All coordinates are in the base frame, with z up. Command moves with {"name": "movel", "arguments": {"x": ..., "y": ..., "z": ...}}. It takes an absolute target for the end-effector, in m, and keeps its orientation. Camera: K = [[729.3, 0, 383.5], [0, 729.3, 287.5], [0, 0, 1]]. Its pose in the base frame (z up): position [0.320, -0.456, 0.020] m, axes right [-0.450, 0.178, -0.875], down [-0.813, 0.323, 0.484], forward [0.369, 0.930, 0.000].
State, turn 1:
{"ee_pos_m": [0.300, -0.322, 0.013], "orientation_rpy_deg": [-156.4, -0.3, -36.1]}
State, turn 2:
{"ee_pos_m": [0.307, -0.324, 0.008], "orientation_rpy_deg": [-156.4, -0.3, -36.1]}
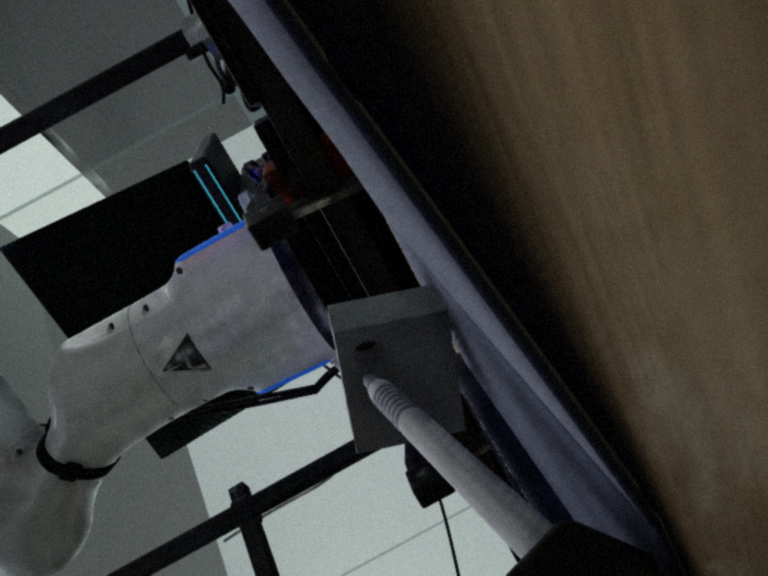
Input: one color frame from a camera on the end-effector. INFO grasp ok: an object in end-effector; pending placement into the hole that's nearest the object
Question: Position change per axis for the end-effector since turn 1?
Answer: [0.007, -0.002, -0.005]
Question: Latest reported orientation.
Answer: [-156.4, -0.3, -36.1]
